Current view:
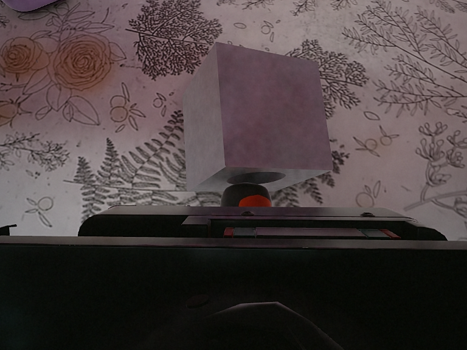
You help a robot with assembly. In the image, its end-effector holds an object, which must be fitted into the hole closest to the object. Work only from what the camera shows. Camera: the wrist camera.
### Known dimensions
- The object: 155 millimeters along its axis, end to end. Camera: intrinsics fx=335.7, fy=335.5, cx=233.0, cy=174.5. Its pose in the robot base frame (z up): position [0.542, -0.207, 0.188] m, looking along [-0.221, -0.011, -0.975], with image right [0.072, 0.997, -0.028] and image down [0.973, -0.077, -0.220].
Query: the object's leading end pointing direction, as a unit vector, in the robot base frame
[-1.00, 0.07, -0.03]
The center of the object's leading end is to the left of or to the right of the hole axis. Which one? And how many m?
0.005 m left
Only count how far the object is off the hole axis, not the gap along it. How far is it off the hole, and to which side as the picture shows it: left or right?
5 mm to the left
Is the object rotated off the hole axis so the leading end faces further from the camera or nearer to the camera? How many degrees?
2° further
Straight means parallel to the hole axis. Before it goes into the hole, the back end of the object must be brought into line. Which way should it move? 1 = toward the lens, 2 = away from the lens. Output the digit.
2
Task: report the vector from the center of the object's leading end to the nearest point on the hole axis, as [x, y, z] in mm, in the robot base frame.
[0.0, 4.9, -2.5]
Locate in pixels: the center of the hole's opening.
x=255, y=178
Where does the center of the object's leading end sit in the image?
x=245, y=184
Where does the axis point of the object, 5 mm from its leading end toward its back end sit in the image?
x=245, y=195
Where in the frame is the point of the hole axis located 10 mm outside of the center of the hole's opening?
x=257, y=200
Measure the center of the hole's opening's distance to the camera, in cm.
15.2 cm
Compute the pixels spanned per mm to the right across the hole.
2.2
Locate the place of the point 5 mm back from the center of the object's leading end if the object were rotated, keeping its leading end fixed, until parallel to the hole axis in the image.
x=246, y=195
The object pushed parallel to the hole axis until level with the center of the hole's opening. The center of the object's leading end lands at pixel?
x=245, y=178
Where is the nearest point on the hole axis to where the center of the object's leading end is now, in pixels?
x=256, y=184
